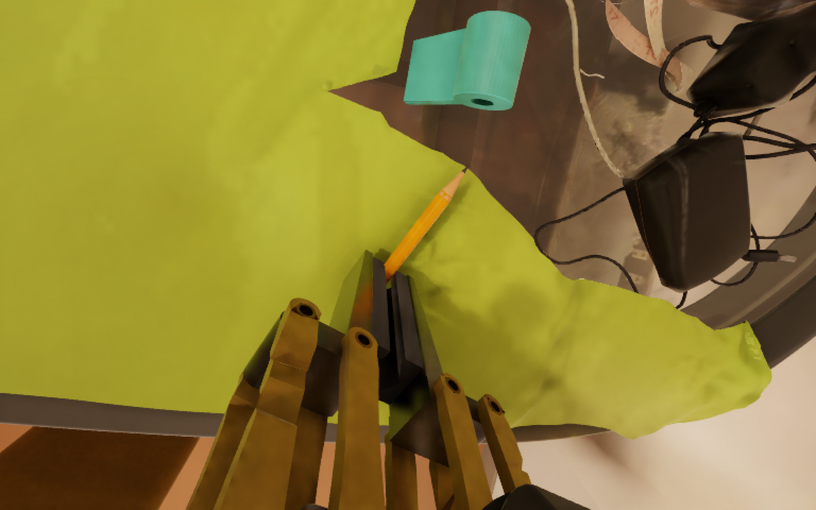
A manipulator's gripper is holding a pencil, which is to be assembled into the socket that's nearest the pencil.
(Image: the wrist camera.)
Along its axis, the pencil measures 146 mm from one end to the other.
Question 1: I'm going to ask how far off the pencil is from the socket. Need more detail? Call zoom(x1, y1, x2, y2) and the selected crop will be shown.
zoom(360, 80, 540, 260)
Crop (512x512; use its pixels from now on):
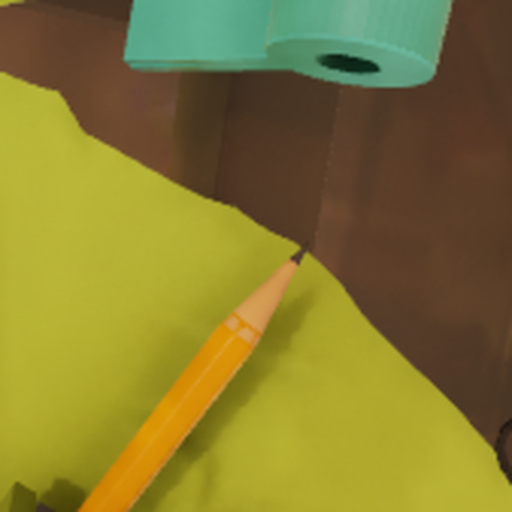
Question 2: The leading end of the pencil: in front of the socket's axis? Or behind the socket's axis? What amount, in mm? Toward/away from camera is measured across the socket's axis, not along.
0 mm
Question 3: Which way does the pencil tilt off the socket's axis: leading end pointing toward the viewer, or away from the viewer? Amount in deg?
toward, 2°
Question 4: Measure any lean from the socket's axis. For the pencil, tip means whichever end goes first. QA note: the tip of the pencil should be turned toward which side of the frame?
Left
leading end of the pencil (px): [309, 242]
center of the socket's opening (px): [347, 64]
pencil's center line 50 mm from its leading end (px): [126, 481]
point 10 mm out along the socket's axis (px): [332, 131]
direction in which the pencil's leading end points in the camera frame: [0.59, -0.76, -0.28]
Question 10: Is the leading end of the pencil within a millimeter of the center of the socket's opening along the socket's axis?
no
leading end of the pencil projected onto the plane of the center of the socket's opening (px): [348, 63]
